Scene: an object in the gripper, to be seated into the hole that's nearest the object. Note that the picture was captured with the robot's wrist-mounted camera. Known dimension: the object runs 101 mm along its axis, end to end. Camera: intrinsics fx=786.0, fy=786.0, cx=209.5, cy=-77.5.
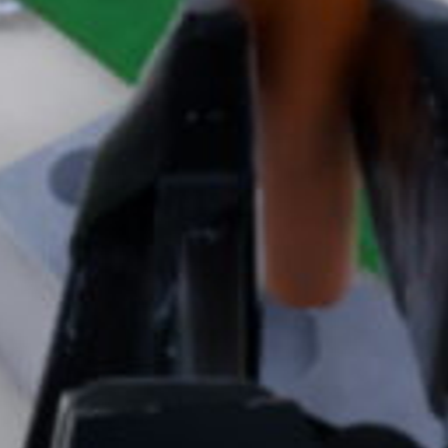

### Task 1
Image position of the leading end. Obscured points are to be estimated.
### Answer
[304, 267]

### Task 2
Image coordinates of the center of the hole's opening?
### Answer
[264, 333]

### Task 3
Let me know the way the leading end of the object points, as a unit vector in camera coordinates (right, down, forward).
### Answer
[0.05, 0.89, 0.45]

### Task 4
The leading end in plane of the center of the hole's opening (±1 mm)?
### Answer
no

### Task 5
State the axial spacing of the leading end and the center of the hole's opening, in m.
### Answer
0.0165 m

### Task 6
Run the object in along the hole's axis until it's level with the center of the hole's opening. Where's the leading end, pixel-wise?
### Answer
[293, 337]

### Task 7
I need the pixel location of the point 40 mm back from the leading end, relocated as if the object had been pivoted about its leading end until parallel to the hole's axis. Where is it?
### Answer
[339, 57]

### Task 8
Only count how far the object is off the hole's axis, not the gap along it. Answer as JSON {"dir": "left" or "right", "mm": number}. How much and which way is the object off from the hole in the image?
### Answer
{"dir": "right", "mm": 4.8}

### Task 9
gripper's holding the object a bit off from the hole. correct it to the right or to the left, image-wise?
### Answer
to the left

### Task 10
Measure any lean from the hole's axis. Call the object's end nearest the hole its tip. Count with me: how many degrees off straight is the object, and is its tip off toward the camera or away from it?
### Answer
2 degrees, away from the camera.

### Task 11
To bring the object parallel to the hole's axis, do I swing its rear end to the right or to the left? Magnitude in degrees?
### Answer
right, 6 degrees

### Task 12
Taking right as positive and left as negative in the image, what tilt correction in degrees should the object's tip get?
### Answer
-6°
